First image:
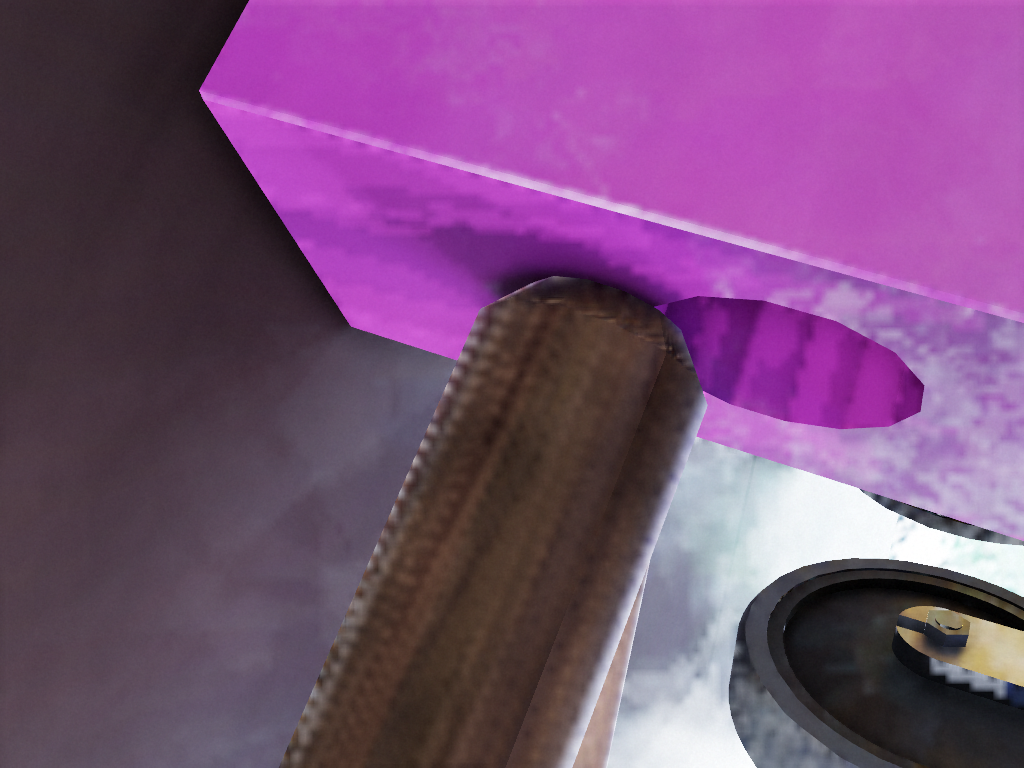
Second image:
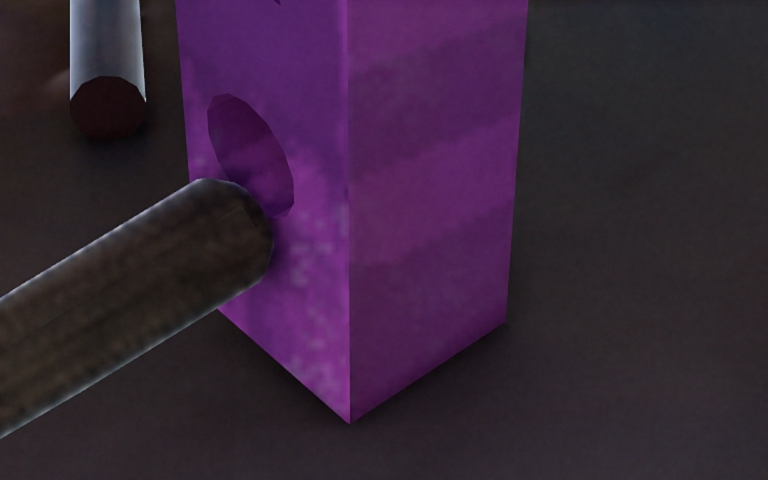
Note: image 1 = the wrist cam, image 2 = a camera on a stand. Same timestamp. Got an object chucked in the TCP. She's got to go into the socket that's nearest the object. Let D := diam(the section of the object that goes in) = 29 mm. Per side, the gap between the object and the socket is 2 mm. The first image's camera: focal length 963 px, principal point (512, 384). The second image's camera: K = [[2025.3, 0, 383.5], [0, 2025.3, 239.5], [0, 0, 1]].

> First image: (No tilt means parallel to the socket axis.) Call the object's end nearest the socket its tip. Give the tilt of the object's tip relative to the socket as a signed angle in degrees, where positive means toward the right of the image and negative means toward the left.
+2°

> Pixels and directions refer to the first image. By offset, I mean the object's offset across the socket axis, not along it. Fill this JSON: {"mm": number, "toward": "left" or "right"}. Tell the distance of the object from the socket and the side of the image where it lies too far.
{"mm": 20.4, "toward": "left"}

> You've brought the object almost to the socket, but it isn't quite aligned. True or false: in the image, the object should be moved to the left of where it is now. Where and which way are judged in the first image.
False
